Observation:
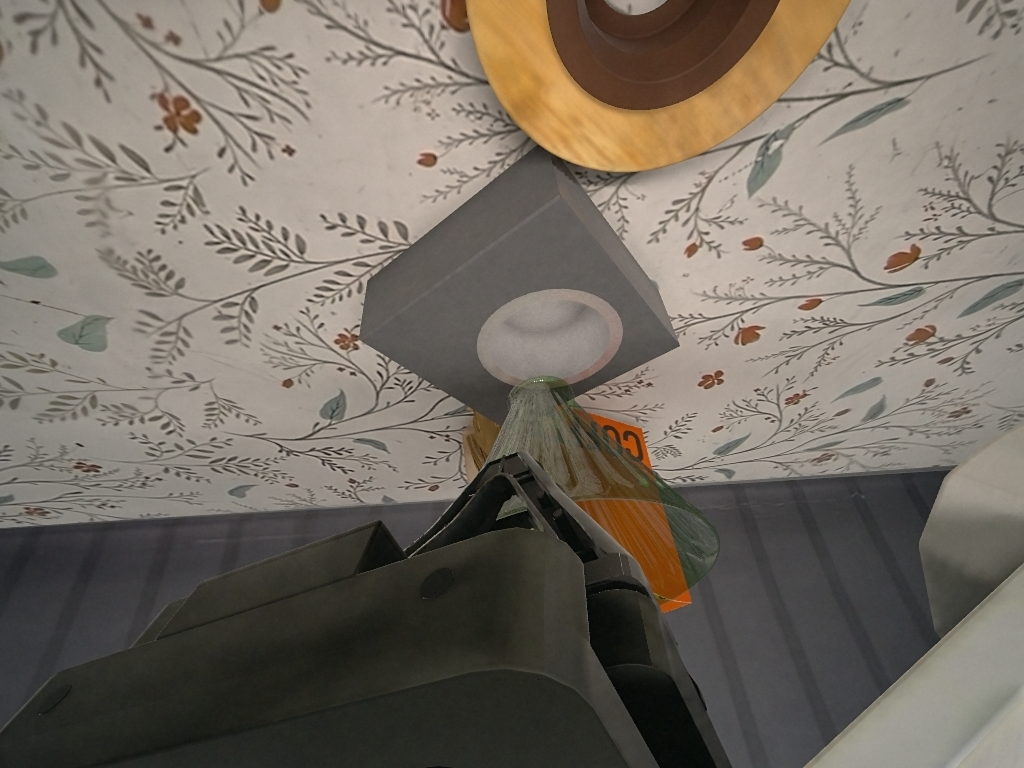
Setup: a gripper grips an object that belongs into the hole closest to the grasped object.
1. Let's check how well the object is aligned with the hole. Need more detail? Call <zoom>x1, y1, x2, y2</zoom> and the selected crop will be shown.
<zoom>340, 270, 660, 590</zoom>
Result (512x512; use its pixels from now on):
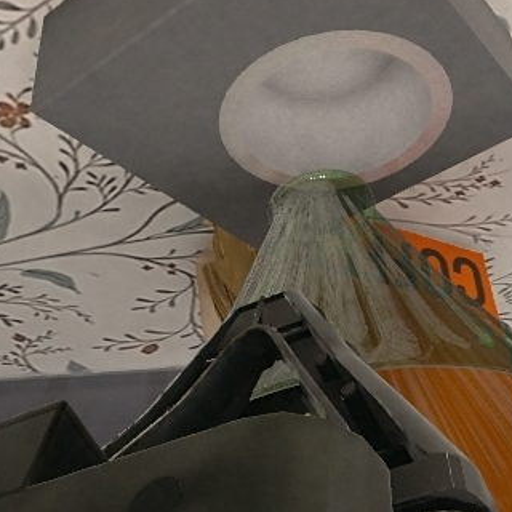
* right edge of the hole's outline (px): (432, 103)
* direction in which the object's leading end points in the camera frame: [-0.08, -0.70, 0.71]
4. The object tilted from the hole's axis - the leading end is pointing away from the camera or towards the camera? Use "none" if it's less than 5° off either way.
away
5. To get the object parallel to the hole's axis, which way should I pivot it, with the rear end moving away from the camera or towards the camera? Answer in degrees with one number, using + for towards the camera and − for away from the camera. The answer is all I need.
-8
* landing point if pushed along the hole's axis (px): (315, 170)
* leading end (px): (320, 206)
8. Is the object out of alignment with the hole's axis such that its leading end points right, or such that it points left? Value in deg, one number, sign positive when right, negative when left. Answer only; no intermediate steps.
-1
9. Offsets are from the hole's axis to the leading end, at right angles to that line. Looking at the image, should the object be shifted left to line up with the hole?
No
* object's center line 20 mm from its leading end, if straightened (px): (329, 267)
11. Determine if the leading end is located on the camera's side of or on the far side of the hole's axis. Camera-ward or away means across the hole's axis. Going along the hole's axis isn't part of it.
far side
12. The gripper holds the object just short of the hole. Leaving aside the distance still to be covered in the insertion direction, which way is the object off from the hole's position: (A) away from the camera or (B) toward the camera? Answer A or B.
A
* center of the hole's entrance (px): (335, 119)
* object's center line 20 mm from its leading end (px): (330, 261)
